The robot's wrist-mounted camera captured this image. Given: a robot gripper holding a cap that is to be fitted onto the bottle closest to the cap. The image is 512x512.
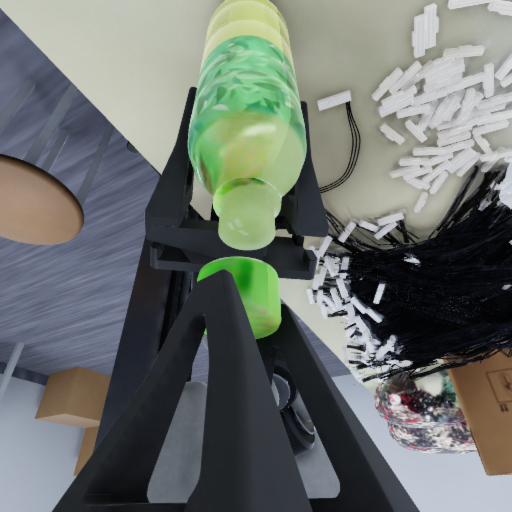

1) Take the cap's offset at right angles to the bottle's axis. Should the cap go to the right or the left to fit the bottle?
It should go to the right.
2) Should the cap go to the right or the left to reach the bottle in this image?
The right
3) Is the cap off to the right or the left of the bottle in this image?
The left
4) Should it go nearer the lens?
No
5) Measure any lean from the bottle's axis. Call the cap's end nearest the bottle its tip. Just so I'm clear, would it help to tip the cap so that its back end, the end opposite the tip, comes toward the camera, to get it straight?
Yes
